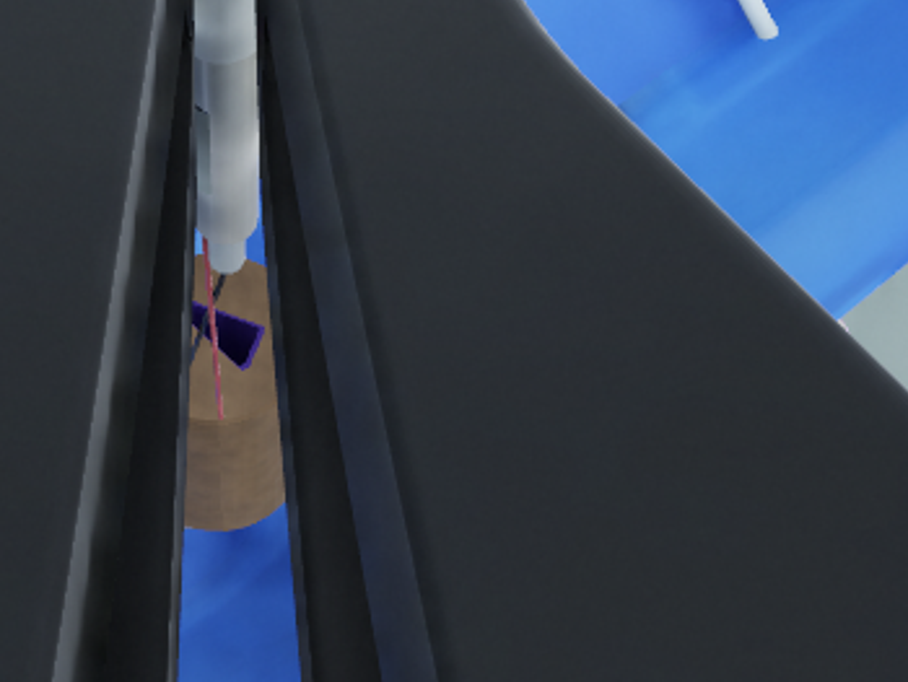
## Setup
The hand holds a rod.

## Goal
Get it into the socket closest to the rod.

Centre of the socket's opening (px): (212, 333)
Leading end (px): (198, 409)
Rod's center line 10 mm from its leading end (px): (195, 348)
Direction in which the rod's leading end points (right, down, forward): [0.03, 0.64, 0.77]
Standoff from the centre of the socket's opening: 2.8 mm
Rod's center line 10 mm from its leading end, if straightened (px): (194, 346)
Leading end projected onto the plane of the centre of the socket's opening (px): (198, 425)

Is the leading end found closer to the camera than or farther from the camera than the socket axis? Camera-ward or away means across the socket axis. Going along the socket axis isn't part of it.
Closer

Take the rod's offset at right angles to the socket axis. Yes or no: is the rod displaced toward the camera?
Yes
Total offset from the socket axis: 8.5 mm
